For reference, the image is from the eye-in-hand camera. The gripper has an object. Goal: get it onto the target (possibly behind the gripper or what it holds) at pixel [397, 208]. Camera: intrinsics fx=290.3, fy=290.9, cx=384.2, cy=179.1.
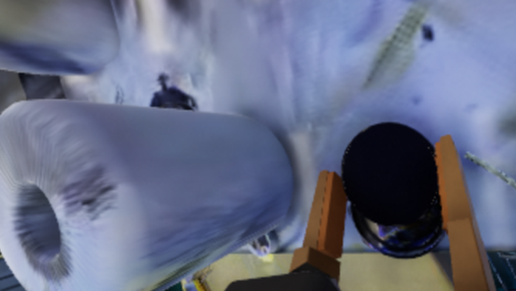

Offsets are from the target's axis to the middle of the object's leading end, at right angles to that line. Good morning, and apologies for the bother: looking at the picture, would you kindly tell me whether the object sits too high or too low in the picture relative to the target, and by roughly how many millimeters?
Too high, by 16.9 mm
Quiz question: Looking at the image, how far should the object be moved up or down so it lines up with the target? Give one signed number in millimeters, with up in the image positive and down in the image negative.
-16.9 mm
